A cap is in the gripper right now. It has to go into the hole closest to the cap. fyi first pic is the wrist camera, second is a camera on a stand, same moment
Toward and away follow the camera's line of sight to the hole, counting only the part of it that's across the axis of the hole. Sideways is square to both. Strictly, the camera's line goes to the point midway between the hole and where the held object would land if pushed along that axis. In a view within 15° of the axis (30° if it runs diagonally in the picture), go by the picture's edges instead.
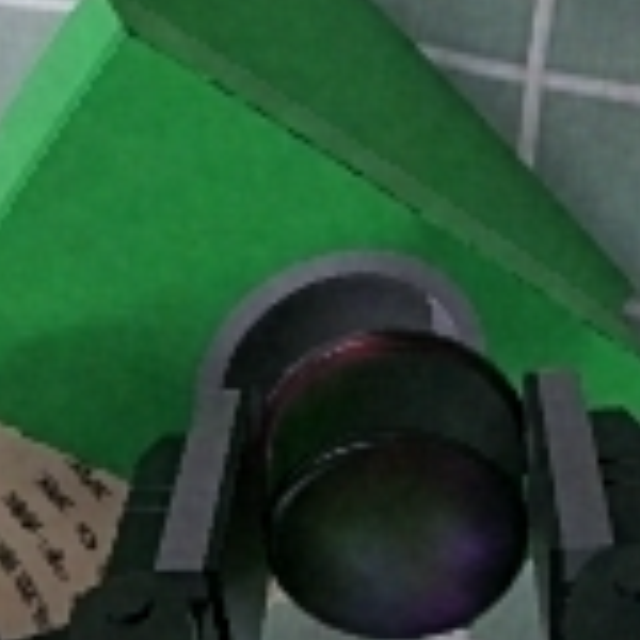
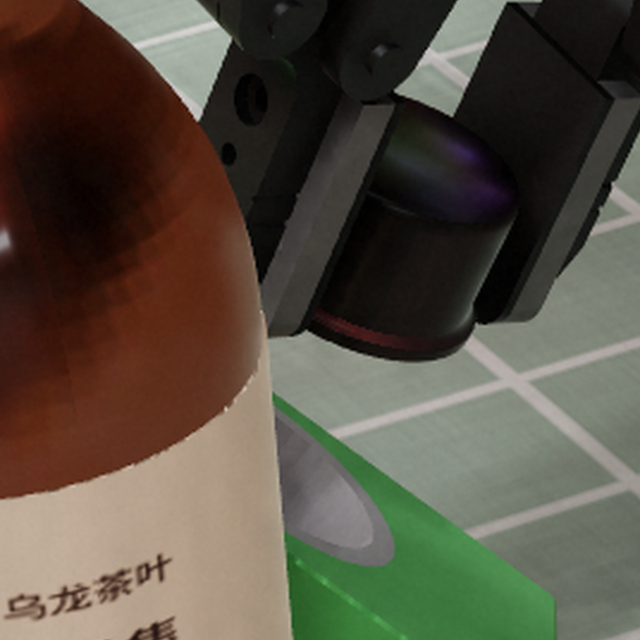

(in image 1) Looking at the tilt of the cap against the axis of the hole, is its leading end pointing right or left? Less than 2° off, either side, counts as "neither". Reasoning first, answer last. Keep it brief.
Leading end at x=394, y=442
20 mm back along its center line: x=395, y=544
If it were straight, that would be at x=451, y=536
The difference has a component of 51.5 px left
At about 8.86 px/mm, that's 51.5 / 8.86 = 5.8 mm
Its tail end leans asin(5.8 / 20) = 17° that way, so its leading end points right
Final answer: right
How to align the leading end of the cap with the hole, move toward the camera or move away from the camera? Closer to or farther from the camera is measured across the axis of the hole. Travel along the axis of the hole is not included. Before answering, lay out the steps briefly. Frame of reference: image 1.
Image 1: leading end at x=394, y=442, hole at x=344, y=388
Image 2: leading end at x=349, y=283, hole at x=263, y=455
Let g be the gap along the axis, d the offset away from image 1's camera, and s the offset to the right in image 1
s ≈ 2.0 mm
In image 1 it looks 9.0 mm out along the axis: 0.58 g + 0.82 d - 0.01 s = 9.0
In image 2 it looks 24.1 mm out along the axis: 0.96 g - 0.08 d + 0.28 s = 24.1
Solving: g = 24.0 mm, d = -6.0 mm
Final answer: away
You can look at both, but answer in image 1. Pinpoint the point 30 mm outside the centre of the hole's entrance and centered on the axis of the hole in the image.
x=415, y=510
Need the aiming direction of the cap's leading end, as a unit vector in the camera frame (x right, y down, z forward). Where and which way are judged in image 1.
[0.01, -0.59, 0.80]
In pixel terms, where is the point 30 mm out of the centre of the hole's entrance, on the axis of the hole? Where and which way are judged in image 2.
x=405, y=279
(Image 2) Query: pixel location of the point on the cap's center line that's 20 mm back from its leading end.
x=411, y=156
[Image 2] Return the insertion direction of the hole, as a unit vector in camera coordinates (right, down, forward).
[-0.58, 0.74, 0.33]
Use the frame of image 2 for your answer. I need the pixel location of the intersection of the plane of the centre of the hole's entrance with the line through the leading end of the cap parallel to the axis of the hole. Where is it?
x=237, y=424
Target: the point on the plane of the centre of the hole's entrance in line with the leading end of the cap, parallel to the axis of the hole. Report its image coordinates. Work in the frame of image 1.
x=338, y=349
